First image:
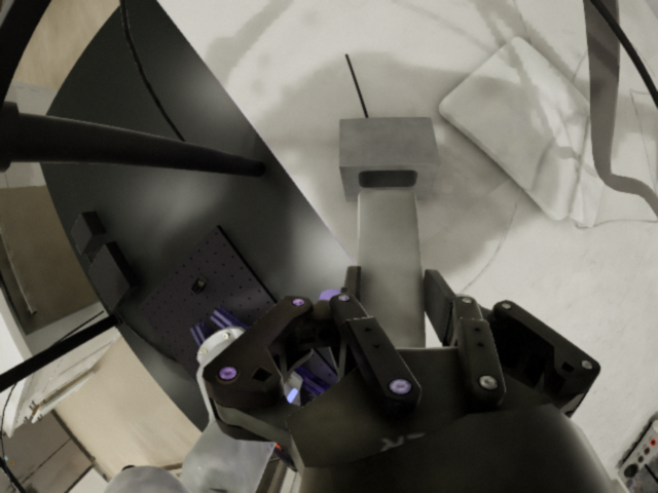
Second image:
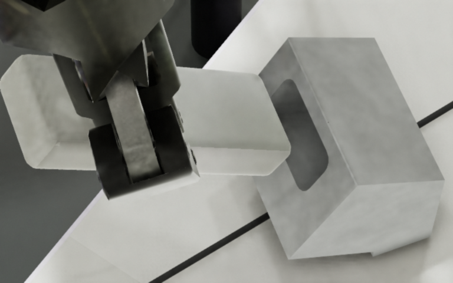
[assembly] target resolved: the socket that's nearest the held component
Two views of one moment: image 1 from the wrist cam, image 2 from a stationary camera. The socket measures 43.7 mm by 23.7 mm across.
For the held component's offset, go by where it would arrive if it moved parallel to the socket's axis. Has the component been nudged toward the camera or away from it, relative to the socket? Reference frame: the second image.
Toward it
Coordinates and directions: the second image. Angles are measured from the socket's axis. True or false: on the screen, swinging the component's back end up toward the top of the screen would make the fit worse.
True
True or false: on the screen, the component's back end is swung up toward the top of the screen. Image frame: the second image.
True
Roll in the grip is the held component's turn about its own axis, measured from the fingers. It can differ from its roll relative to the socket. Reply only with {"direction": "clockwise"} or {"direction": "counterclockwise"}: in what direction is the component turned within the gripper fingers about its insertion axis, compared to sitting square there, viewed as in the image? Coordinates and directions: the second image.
{"direction": "counterclockwise"}
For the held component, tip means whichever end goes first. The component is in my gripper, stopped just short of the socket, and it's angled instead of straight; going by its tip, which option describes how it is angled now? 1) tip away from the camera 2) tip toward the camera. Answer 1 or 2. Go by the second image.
1
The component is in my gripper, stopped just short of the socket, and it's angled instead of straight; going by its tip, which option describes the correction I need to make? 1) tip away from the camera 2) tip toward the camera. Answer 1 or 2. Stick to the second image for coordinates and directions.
2
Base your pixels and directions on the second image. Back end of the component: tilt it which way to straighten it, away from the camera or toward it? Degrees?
Away from the camera, 5°
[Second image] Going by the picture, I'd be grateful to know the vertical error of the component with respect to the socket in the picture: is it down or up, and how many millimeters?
Up, 4 mm
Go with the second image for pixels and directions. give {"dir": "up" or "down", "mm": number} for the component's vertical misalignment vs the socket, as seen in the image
{"dir": "up", "mm": 4}
